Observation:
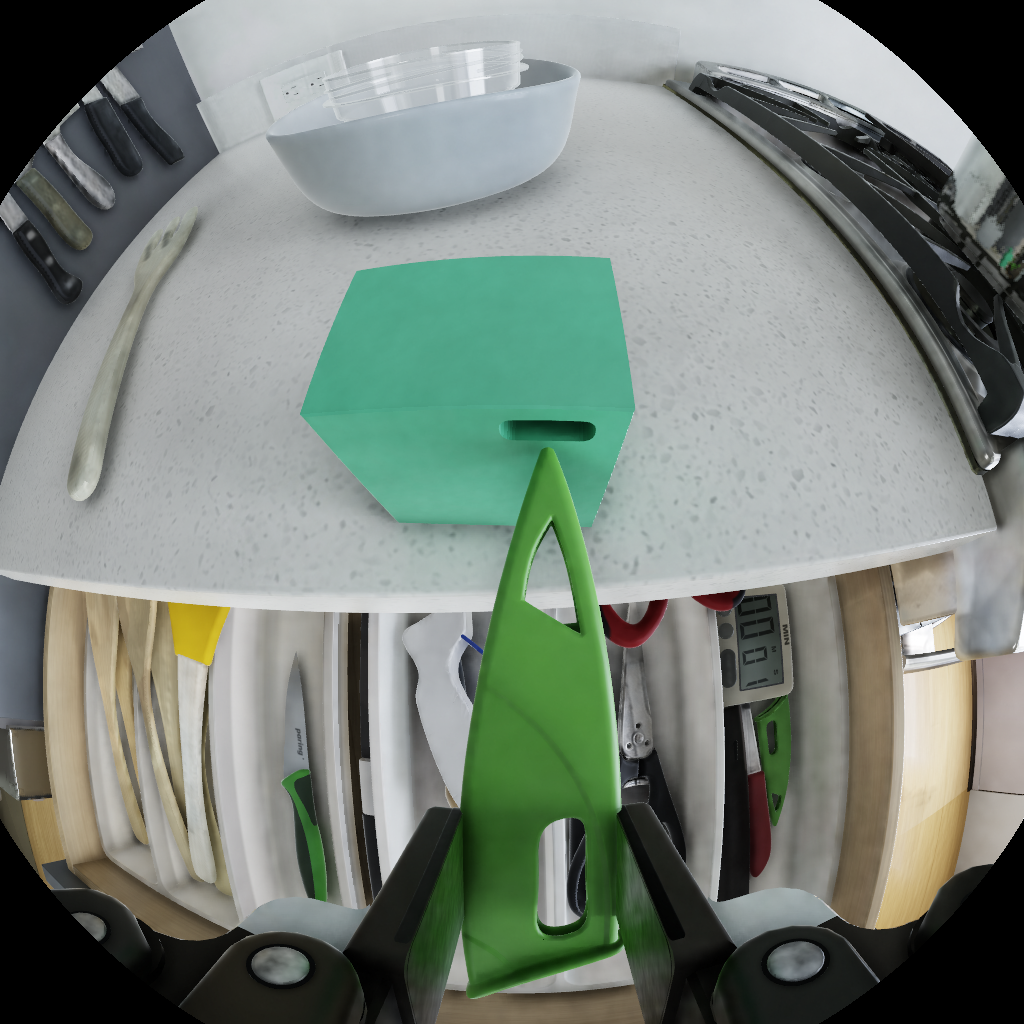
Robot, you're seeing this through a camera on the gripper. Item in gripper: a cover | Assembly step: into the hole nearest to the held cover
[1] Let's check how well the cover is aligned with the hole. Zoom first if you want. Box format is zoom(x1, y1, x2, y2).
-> zoom(390, 390, 790, 790)
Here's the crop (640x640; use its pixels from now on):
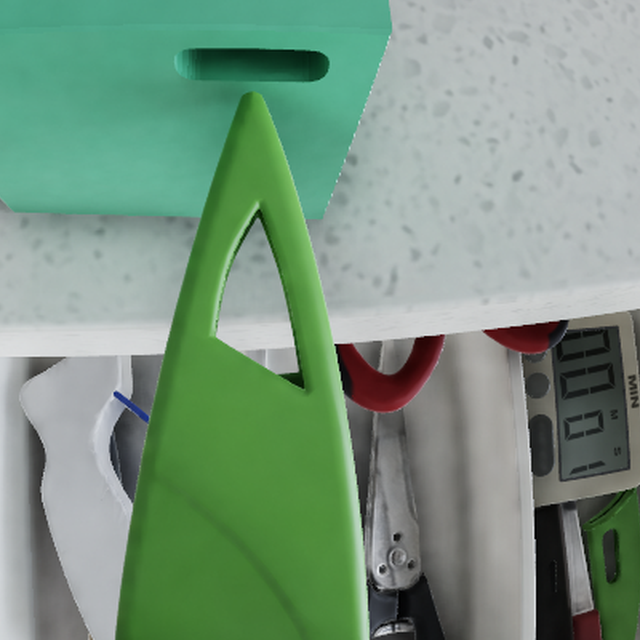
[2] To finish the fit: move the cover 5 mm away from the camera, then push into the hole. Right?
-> Not yet. That move goes the wrong way. Swing the cover's back end 3 degrees towards the camera, pivoting on its leading end. Move the cover 5 mm towards the camera. Then guide it straight in.
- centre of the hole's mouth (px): (252, 65)
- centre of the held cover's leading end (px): (252, 99)
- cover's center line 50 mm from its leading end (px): (234, 589)
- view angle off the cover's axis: 65 degrees
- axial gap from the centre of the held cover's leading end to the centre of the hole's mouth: 1 mm
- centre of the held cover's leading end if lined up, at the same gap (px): (251, 76)
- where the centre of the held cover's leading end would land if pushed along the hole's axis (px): (252, 89)
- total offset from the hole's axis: 5 mm
